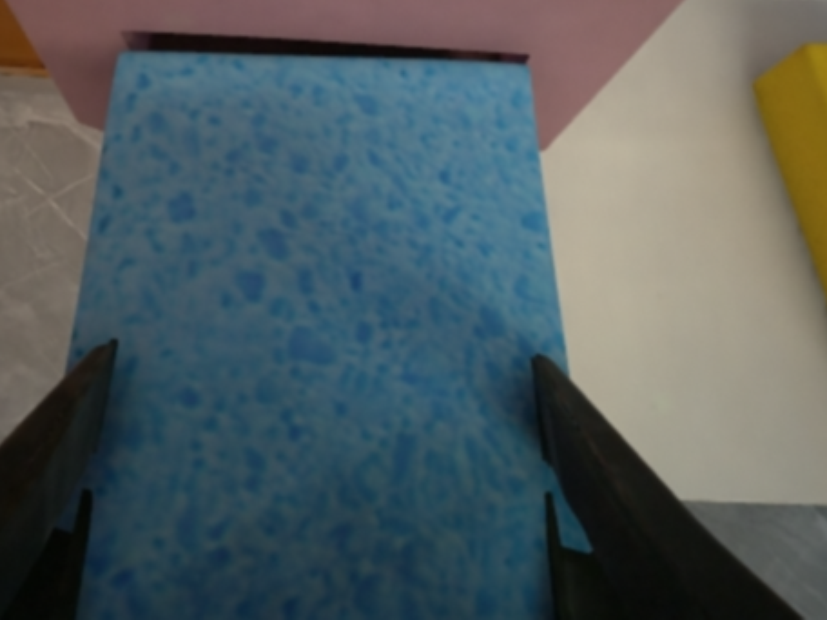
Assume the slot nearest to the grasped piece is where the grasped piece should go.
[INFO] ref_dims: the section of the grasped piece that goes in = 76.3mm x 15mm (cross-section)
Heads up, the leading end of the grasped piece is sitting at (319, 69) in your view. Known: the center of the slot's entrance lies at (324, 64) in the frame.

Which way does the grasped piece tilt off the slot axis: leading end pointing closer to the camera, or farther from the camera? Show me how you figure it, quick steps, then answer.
If it were straight, the grasped piece would be seen about 57° from end-on
It's seen about 63° from end-on
Its rear end leans 63 - 57 = 6° farther from the camera, so its leading end points closer to the camera
Answer: Closer

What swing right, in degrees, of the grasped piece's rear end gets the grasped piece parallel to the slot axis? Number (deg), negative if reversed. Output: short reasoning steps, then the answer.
Leading end at (319, 69)
50 mm back along its center line: (312, 347)
If it were straight, that would be at (310, 344)
The difference has a component of 1.8 px right
At about 6.39 px/mm, that's 1.8 / 6.39 = 0.3 mm
Its rear end leans asin(0.3 / 50) = 0° that way
Answer: 0

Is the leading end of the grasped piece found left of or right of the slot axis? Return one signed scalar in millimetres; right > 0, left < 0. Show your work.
Leading end at (319, 69), slot at (324, 64)
Gap along the axis ≈ 1.3 mm
Pushed straight in, it lands at (320, 64)
Its miss has a component of 4.1 px left
Scale that way ≈ 5.11 px/mm
Offset = 4.1 / 5.11 = 0.8 mm
Answer: -0.8

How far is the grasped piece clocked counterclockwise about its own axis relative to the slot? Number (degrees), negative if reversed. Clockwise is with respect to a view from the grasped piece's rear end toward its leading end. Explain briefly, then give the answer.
Across its leading end, its midline runs from (129, 65) to (513, 74)
Matched to the slot, that would run from (126, 59) to (509, 79)
So it's rolled about 4° counterclockwise
Answer: 4

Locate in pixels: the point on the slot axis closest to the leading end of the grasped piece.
(324, 69)
